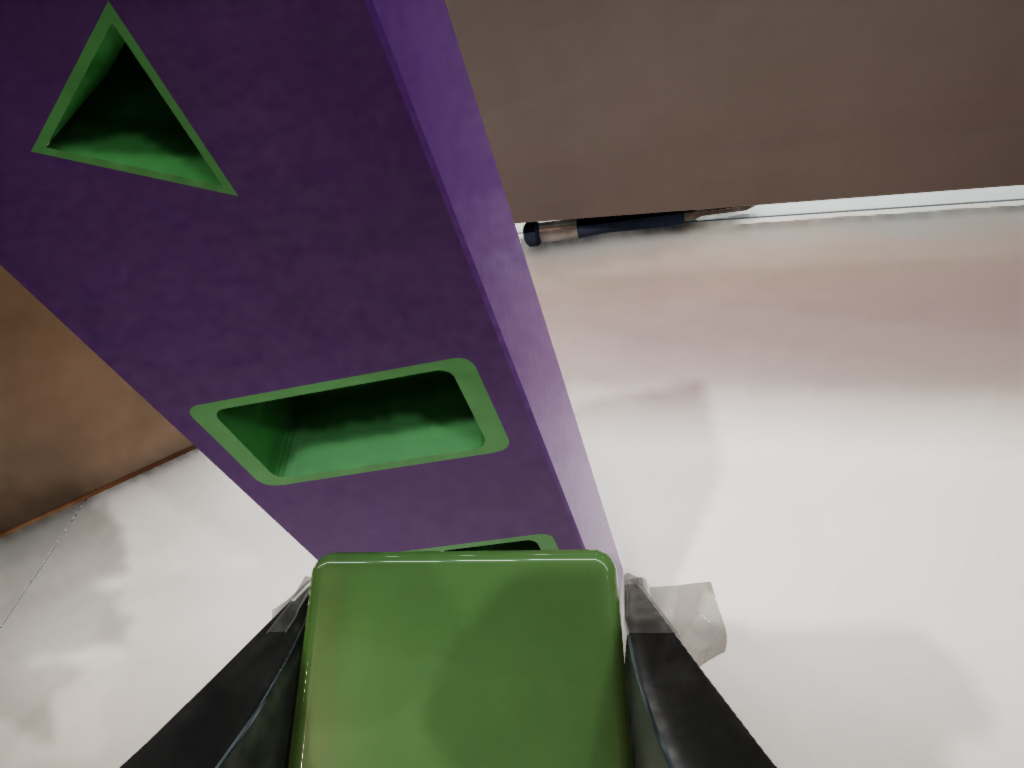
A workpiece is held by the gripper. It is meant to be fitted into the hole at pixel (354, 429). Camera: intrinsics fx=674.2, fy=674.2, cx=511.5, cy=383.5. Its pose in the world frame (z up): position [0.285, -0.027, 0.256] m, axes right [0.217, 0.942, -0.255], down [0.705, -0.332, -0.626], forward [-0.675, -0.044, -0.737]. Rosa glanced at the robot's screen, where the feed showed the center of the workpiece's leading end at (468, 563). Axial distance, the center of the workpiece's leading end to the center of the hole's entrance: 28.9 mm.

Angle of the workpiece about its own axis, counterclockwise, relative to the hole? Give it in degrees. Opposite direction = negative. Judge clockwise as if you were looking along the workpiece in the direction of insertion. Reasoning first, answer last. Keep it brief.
Across its leading end, its midline runs from (332, 565) to (604, 562)
Matched to the hole, that would run from (344, 572) to (604, 554)
So it's rolled about 14° clockwise
=> -14
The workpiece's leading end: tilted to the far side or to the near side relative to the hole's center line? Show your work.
If it were straight, the workpiece would be seen about 65° from end-on
It's seen about 78° from end-on
Its rear end leans 78 - 65 = 13° to the far side, so its leading end points to the near side
=> near side
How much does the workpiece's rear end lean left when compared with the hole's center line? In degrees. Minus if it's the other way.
-3
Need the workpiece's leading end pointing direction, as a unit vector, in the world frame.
[-0.94, 0.27, 0.23]
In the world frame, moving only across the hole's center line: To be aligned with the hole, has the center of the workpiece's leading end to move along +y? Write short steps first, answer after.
Move right ≈ -21.9 mm, along [0.20, 0.88, -0.42]
Move to the far side ≈ 7.5 mm, along [-0.09, -0.41, -0.91]
y: -21.9 × 0.88 + 7.5 × -0.41 = -22.3 mm
=> no
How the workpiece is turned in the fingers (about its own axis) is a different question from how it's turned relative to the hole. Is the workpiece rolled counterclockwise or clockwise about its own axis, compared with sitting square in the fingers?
clockwise
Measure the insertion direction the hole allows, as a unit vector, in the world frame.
[-0.98, 0.22, 0.00]
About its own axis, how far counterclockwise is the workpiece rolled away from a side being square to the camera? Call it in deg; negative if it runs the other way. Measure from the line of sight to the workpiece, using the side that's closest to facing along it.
4
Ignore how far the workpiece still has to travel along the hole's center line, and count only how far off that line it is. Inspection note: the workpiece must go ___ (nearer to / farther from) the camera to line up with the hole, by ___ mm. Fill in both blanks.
Farther from, 7.5 mm
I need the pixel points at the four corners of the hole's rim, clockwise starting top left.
(210, 411), (449, 368), (489, 446), (277, 479)
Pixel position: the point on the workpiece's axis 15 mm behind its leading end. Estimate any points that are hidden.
(466, 666)
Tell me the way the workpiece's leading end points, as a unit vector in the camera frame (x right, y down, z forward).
[-0.01, -0.89, 0.45]
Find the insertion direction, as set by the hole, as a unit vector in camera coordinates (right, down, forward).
[0.00, -0.76, 0.65]
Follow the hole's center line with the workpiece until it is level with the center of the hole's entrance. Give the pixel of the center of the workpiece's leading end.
(474, 418)
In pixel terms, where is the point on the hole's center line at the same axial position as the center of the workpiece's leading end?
(328, 573)
